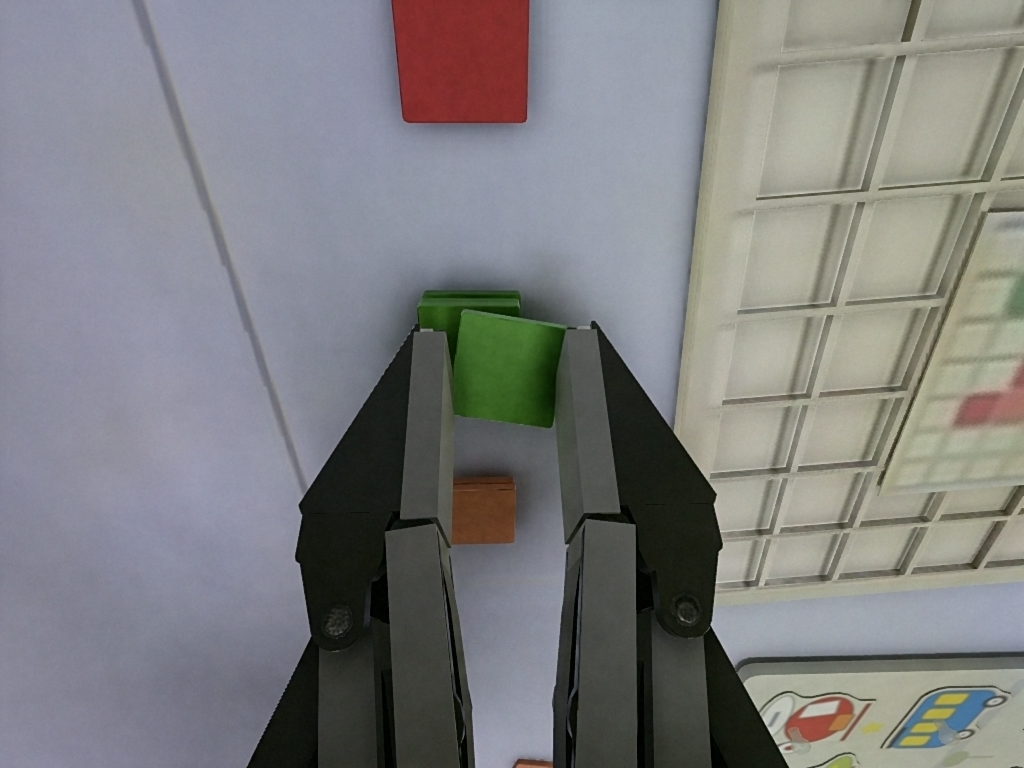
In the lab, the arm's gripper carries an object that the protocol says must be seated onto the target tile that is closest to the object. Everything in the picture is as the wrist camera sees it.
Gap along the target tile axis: 15 mm
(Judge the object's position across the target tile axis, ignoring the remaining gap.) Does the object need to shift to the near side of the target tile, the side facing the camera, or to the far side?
far
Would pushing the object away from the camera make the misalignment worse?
No
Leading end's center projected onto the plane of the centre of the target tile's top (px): [506, 341]
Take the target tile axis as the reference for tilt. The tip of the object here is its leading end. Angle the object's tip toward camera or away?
toward
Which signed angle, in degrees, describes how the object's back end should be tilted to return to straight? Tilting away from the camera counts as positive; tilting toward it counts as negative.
+6°
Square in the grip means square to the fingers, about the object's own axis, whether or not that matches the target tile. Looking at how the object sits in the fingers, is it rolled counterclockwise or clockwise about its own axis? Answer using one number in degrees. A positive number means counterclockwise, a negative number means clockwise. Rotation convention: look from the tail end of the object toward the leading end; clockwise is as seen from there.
-10
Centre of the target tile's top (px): [469, 351]
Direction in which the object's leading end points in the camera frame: [-0.04, -0.43, 0.90]
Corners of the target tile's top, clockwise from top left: [416, 305], [520, 305], [517, 392], [423, 393]
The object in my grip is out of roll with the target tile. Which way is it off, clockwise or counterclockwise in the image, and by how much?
Clockwise, by 9°.
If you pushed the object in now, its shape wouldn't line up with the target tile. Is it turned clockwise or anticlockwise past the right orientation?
It's turned clockwise past it.
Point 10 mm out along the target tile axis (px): [468, 370]
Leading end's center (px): [508, 369]
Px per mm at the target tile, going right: 3.8
